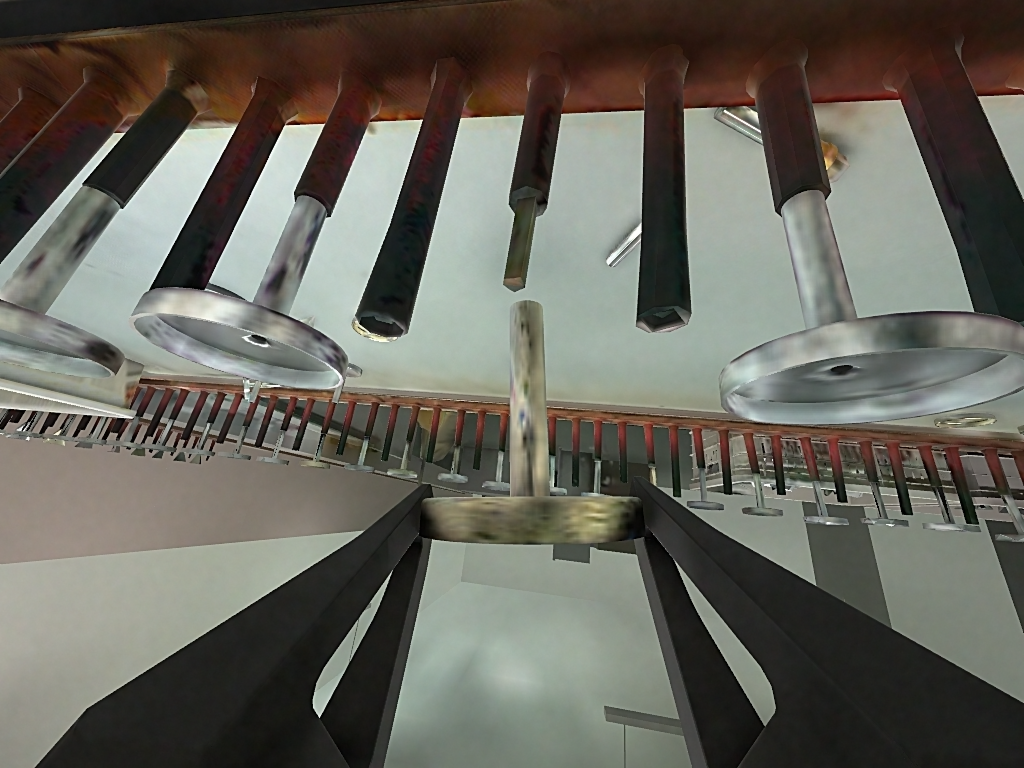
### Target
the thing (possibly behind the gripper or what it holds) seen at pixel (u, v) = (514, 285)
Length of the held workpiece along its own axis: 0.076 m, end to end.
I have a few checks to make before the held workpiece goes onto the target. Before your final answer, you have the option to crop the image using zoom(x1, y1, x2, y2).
zoom(470, 240, 620, 390)
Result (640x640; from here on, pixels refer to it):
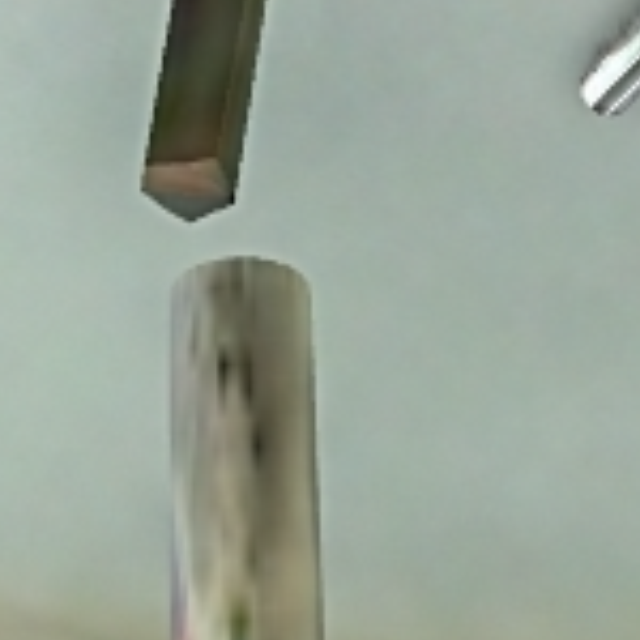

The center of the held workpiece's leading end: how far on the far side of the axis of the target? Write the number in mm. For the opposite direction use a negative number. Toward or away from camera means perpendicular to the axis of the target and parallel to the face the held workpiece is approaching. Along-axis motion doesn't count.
4.4

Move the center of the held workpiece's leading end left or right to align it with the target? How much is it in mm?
5.4 mm left

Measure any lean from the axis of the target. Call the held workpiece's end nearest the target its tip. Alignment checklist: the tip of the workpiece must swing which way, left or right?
right
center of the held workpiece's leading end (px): [239, 296]
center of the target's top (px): [188, 194]
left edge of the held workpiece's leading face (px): [168, 295]
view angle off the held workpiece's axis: 59 deg
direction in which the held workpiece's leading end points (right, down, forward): [0.00, -0.95, 0.33]
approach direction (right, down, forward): [0.11, -0.93, 0.34]
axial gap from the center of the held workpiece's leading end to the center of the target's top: 6.7 mm
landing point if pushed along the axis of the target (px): [246, 231]
